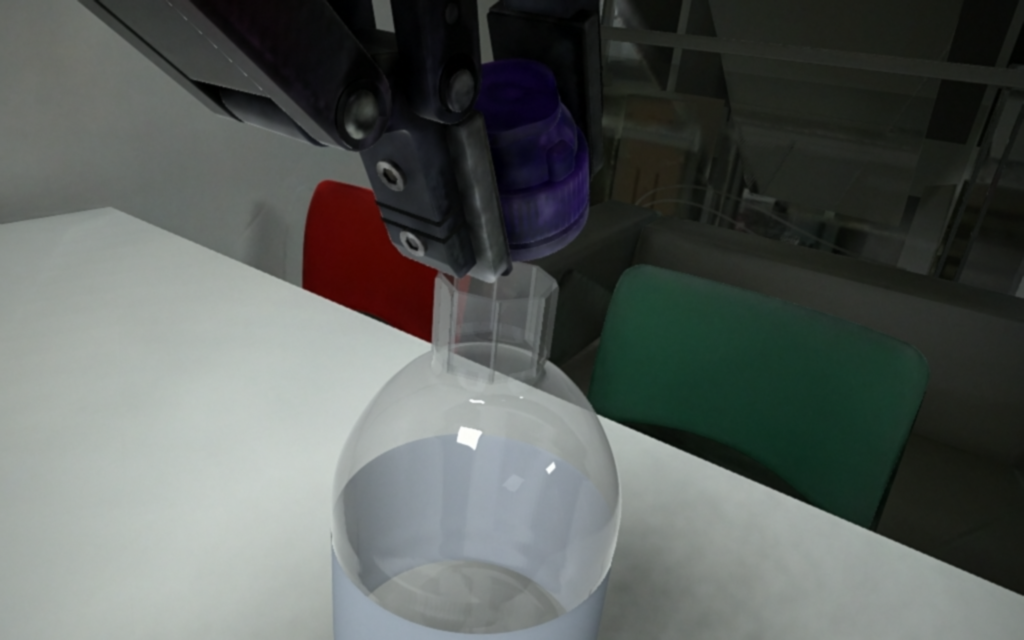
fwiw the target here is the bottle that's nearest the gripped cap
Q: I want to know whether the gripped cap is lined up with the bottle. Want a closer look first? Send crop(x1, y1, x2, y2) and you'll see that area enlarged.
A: crop(350, 30, 720, 400)
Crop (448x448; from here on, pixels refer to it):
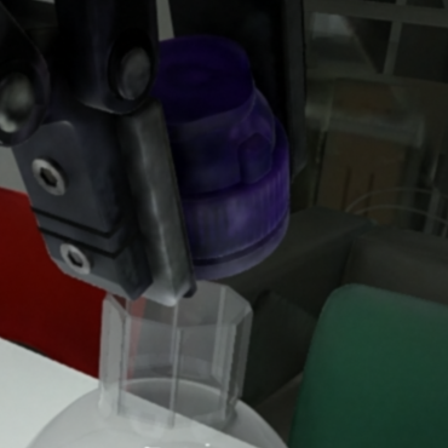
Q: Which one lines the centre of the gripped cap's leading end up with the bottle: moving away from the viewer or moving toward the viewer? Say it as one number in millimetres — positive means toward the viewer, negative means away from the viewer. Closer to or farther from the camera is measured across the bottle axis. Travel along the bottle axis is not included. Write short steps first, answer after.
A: Leading end at [198, 217], bottle at [179, 300]
Gap along the axis ≈ 13.7 mm
Pushed straight on, it lands at [191, 288]
Its miss has a component of 12.3 px away from the viewer
Scale that way ≈ 1.95 px/mm
Offset = 12.3 / 1.95 = 6.3 mm
=> 6.3
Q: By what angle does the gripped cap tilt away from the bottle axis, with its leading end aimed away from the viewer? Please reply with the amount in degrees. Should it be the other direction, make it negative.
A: 26
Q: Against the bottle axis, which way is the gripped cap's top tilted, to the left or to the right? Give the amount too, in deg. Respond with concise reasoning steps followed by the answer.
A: Leading end at [198, 217]
20 mm back along its center line: [190, 123]
If it were straight, that would be at [209, 102]
The difference has a component of 17.3 px to the left
At about 6.06 px/mm, that's 17.3 / 6.06 = 2.9 mm
Its top leans asin(2.9 / 20) = 8° that way, so its leading end points to the right
=> left, 8°
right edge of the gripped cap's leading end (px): [289, 216]
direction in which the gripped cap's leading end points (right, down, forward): [0.07, 0.63, 0.77]
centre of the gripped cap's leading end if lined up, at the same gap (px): [186, 226]
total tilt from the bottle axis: 28°
